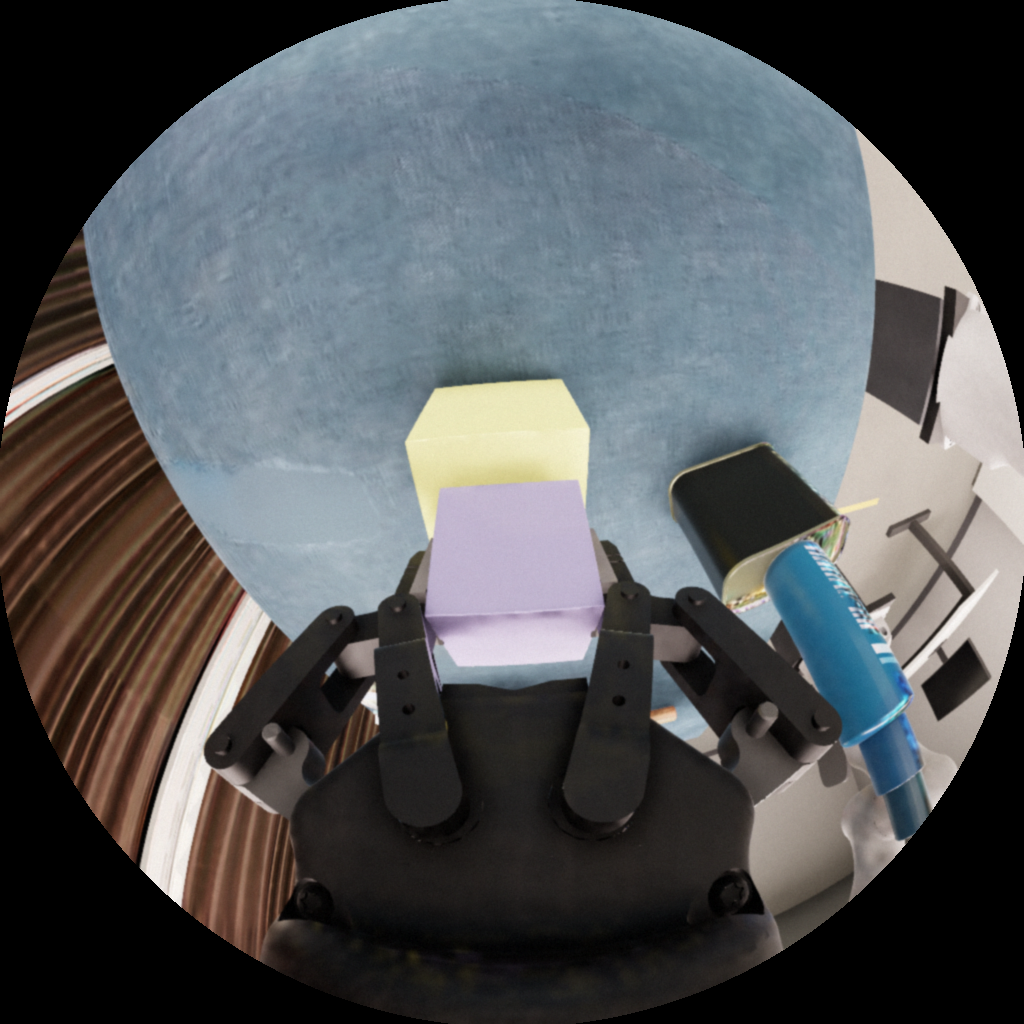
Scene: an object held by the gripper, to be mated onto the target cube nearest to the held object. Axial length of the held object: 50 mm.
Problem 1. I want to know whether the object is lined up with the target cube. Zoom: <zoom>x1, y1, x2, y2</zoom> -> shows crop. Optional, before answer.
<zoom>390, 400, 730, 740</zoom>
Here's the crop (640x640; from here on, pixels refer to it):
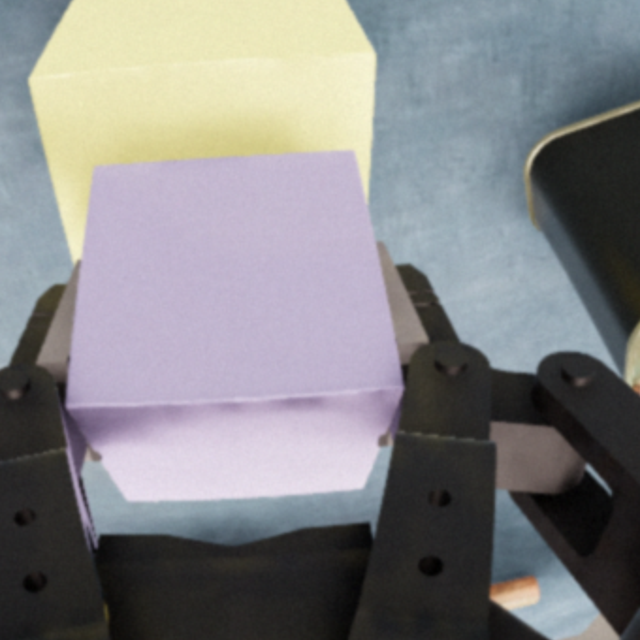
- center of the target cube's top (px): (213, 207)
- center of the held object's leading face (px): (230, 238)
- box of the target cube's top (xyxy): [25, 52, 378, 324]
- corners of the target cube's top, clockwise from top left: (25, 77), (378, 52), (360, 308), (89, 324)
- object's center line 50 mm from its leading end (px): (240, 459)
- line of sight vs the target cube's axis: 36 deg
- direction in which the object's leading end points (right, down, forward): [-0.04, -0.76, 0.65]
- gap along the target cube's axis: 7.3 mm
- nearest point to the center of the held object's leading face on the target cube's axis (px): (213, 227)
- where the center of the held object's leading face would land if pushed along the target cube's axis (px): (229, 217)
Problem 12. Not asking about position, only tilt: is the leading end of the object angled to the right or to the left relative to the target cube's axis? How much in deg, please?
0 deg
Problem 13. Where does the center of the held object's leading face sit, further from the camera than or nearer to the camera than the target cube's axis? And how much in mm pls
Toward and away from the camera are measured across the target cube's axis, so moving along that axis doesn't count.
further, 3.0 mm
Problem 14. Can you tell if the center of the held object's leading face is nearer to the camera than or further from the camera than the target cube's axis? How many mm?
further, 3.0 mm
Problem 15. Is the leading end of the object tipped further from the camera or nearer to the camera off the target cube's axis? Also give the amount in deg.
nearer, 13 deg
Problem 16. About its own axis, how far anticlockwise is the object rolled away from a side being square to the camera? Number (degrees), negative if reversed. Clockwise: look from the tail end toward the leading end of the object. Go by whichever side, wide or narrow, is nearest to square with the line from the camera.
1
